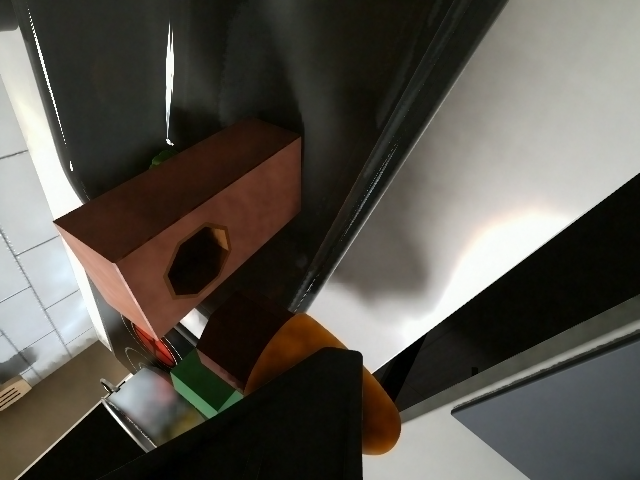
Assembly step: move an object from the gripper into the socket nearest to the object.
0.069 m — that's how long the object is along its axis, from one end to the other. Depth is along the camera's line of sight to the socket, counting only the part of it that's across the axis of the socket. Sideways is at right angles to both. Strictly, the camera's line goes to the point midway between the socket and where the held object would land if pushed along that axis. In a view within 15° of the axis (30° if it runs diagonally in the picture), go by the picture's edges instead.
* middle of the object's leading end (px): [227, 324]
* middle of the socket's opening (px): [201, 261]
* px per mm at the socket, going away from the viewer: 1.4
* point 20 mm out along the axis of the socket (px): [236, 282]
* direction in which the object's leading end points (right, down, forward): [-0.84, -0.42, 0.35]
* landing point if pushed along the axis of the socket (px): [172, 287]
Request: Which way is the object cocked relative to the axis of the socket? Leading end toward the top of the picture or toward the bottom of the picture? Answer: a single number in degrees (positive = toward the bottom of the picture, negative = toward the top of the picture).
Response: -0.3
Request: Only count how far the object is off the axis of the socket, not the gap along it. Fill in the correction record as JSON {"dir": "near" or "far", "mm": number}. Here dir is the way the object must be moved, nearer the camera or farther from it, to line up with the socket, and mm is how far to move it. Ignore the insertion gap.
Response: {"dir": "far", "mm": 5.7}
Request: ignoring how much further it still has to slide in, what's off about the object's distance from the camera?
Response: it's too close
